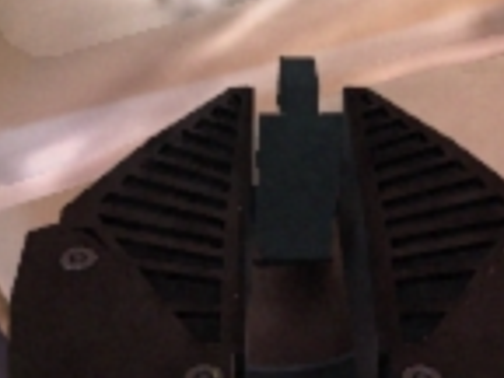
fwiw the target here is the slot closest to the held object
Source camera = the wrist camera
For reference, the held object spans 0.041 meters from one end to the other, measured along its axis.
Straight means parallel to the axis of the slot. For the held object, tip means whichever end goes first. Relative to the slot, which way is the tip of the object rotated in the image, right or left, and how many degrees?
Left, 10 degrees
